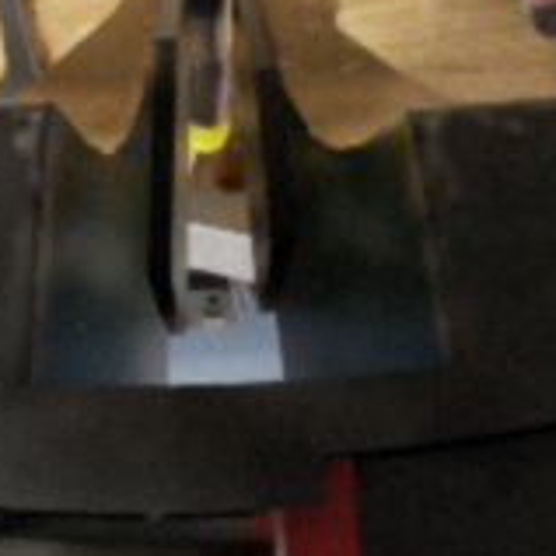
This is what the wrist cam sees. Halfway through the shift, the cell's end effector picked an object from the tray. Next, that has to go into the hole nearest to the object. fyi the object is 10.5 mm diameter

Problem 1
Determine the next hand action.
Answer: Shift the object 6.2 mm to the right and 5.9 mm nearer to the camera. Then slide it straight in.
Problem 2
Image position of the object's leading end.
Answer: (206, 136)
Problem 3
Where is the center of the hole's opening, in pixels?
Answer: (233, 169)
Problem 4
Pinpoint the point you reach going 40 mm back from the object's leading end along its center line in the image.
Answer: (205, 34)
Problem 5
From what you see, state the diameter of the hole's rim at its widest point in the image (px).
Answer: 49 px
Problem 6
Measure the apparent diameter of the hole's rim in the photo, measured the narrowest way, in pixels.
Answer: 43 px
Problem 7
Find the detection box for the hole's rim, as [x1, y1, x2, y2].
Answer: [209, 148, 257, 191]
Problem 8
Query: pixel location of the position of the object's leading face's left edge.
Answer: (185, 136)
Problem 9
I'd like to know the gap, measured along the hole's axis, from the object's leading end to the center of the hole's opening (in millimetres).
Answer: 6.2 mm
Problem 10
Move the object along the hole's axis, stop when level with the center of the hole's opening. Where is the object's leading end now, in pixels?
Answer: (207, 148)
